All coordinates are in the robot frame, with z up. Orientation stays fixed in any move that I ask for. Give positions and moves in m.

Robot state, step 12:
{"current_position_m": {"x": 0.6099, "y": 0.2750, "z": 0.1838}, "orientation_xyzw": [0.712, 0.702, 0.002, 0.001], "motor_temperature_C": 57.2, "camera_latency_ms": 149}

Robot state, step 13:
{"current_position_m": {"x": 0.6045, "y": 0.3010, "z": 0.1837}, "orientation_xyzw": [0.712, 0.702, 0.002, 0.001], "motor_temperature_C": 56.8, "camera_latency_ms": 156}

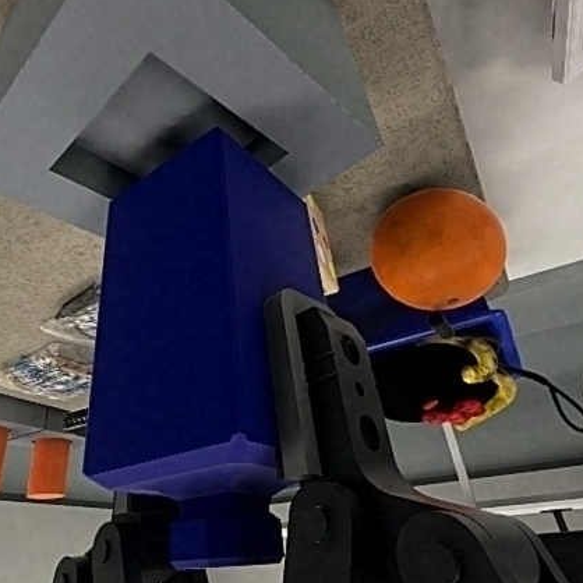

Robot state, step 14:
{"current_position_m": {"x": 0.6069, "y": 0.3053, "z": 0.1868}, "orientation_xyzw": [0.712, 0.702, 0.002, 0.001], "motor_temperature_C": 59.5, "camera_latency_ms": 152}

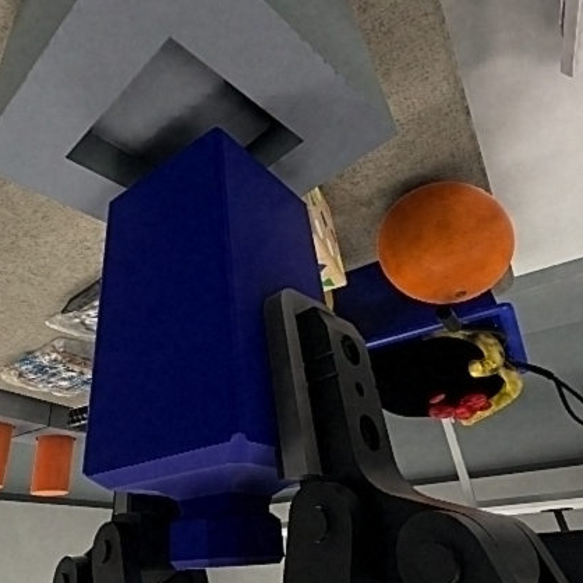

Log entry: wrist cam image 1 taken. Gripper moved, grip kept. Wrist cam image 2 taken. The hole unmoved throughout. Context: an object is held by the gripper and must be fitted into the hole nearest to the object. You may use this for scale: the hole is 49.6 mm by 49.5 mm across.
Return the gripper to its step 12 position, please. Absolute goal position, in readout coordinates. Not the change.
{"x": 0.6099, "y": 0.2750, "z": 0.1838}
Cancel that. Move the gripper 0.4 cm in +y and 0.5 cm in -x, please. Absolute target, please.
{"x": 0.6019, "y": 0.3093, "z": 0.1868}
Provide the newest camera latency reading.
152 ms
